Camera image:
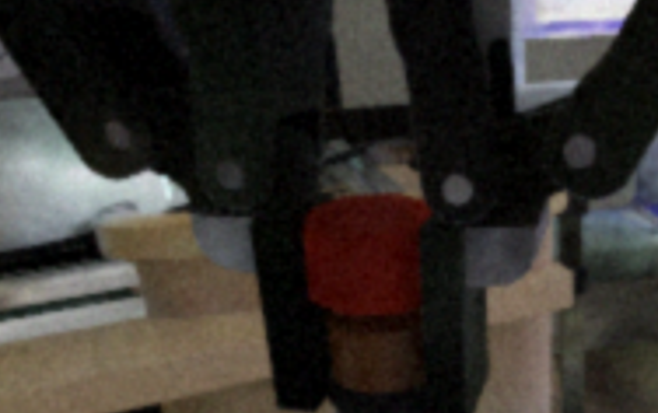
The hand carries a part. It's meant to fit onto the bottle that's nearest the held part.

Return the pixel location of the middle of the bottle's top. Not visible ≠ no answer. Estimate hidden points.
(383, 312)

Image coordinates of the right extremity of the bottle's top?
(439, 305)

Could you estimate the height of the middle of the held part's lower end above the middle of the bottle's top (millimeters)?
4.4 mm

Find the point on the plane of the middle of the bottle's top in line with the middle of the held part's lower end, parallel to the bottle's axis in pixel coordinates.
(380, 309)

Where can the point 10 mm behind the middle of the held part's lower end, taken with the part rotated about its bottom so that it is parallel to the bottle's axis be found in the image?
(371, 232)

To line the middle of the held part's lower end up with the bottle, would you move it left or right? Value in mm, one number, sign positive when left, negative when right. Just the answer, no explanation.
-0.4

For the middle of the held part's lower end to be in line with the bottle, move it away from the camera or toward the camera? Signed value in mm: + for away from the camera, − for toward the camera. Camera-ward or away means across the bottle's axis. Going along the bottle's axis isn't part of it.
-1.7

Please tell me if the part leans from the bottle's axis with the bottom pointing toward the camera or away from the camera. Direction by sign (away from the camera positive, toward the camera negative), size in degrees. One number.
6
